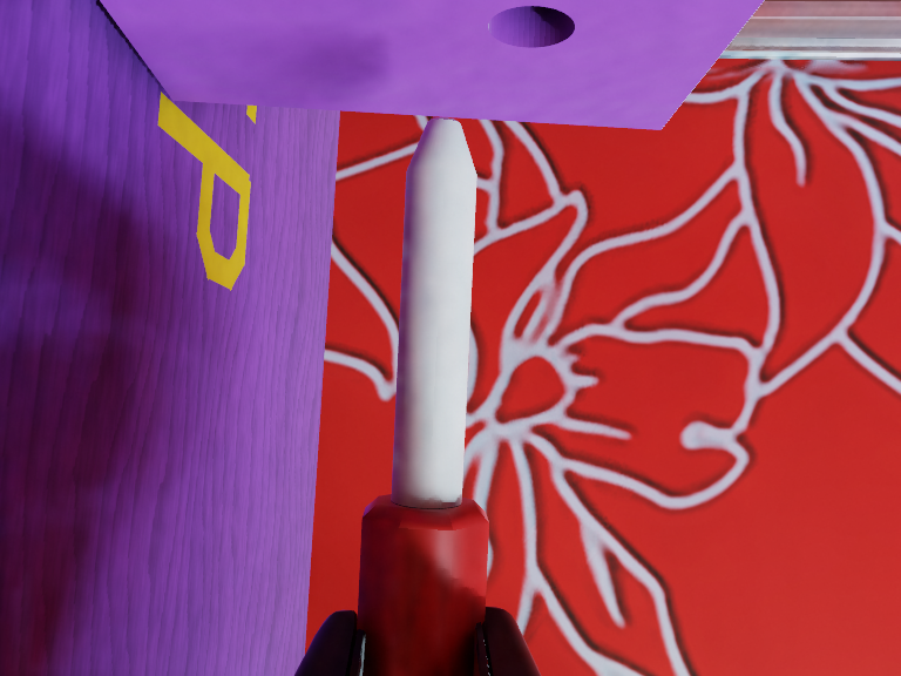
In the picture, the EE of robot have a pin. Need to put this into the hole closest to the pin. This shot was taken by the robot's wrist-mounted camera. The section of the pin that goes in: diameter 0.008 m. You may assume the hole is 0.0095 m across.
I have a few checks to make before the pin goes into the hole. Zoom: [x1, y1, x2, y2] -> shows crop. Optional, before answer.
[230, 0, 660, 430]
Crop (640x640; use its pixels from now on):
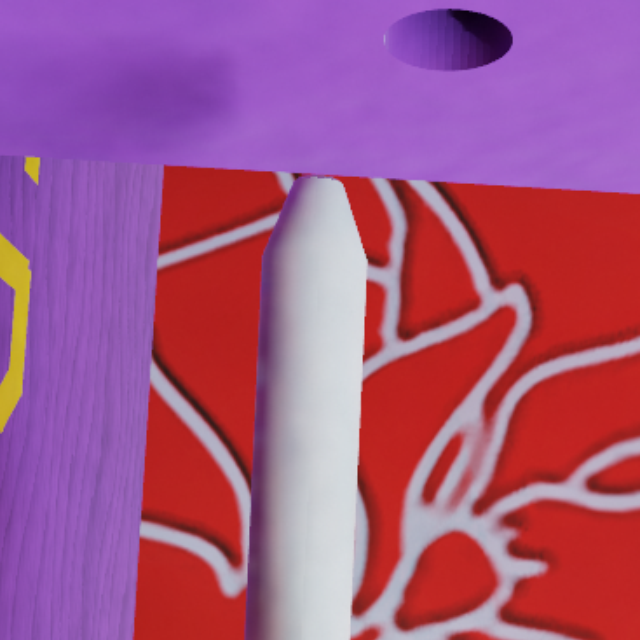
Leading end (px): (318, 180)
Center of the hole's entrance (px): (447, 41)
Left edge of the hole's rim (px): (383, 39)
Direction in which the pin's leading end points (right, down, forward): [0.05, -1.00, -0.01]
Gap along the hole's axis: 9.5 mm
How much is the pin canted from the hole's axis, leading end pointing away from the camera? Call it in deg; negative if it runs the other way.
-7
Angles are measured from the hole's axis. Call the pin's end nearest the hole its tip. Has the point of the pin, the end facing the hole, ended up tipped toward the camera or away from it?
Toward the camera
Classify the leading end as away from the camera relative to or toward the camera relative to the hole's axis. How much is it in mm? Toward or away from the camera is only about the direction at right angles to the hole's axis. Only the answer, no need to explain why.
3.7 mm away
